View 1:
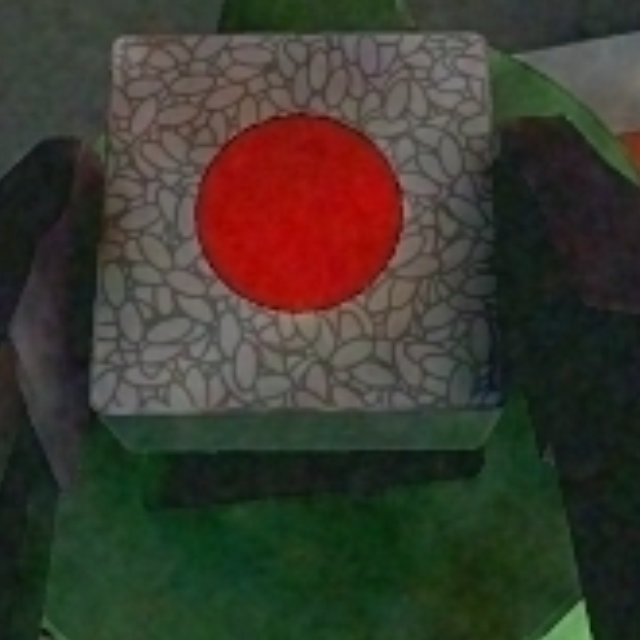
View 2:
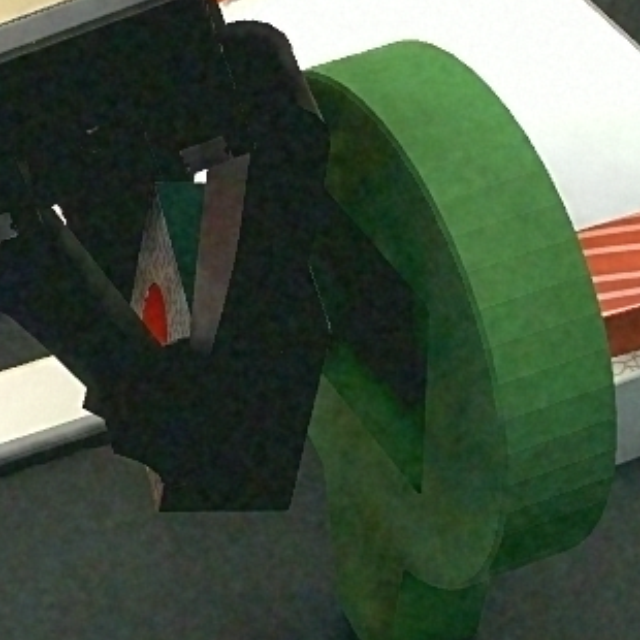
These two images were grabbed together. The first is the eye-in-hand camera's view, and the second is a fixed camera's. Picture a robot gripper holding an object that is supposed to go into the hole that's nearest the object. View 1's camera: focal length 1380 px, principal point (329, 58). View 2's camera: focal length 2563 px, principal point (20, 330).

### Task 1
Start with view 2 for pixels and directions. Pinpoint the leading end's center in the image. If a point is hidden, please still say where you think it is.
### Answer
(286, 346)
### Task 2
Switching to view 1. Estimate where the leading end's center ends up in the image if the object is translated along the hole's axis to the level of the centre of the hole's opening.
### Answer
(335, 317)
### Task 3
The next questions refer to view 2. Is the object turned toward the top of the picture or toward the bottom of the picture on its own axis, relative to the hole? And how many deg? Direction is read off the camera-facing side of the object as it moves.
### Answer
Down, 2°
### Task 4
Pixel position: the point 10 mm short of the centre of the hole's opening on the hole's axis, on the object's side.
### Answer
(305, 352)
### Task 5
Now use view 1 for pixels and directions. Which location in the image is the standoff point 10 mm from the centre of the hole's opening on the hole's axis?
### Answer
(279, 289)
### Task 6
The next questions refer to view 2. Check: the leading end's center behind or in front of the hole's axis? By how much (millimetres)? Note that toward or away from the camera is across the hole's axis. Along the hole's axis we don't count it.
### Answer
Behind, 2.8 mm
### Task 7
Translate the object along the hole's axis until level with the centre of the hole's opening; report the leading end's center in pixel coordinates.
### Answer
(354, 324)
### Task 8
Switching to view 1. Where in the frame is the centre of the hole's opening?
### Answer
(306, 327)
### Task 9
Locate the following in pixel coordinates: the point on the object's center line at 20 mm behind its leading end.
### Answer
(299, 212)
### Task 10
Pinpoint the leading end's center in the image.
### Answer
(304, 273)
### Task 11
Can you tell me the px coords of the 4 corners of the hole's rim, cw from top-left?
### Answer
(159, 204), (459, 157), (485, 475), (140, 512)
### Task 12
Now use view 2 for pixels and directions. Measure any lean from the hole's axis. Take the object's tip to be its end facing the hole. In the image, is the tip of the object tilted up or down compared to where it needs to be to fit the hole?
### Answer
down
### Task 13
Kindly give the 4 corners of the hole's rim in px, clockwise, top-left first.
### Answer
(308, 169), (429, 308), (421, 498), (308, 355)
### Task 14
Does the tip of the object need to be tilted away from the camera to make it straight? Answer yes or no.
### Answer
yes
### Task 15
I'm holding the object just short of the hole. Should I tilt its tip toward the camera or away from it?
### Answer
Away from the camera.
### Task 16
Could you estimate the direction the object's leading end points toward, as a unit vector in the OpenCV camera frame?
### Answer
[0.99, 0.00, 0.16]
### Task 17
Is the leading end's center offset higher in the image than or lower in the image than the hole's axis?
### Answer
Higher
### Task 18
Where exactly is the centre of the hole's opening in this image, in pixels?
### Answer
(364, 333)
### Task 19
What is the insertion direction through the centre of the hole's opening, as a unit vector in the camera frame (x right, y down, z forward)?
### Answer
[0.92, -0.29, 0.25]
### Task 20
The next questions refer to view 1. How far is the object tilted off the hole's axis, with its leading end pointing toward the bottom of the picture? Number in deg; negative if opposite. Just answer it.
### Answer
-10
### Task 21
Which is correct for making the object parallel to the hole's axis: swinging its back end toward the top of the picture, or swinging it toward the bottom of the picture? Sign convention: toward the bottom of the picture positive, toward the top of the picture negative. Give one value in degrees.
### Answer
-10
